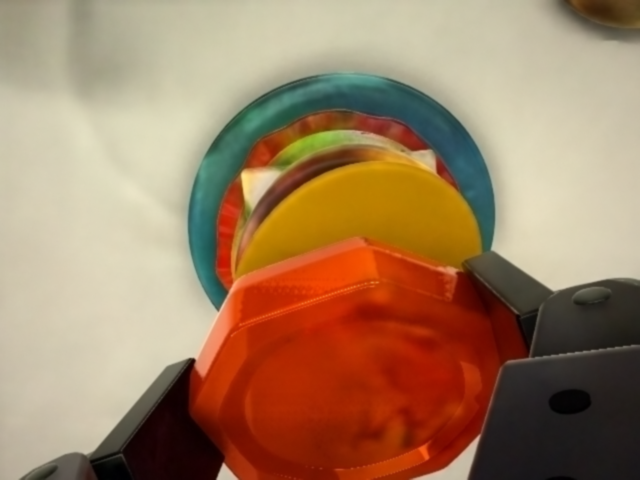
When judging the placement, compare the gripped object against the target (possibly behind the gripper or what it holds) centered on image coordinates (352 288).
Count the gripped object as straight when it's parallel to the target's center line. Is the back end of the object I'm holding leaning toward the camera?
No.

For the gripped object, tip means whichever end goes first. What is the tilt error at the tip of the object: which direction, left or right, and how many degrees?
Left, 2°

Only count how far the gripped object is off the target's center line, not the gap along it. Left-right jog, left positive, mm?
-4 mm

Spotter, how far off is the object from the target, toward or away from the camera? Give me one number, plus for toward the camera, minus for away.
-6 mm
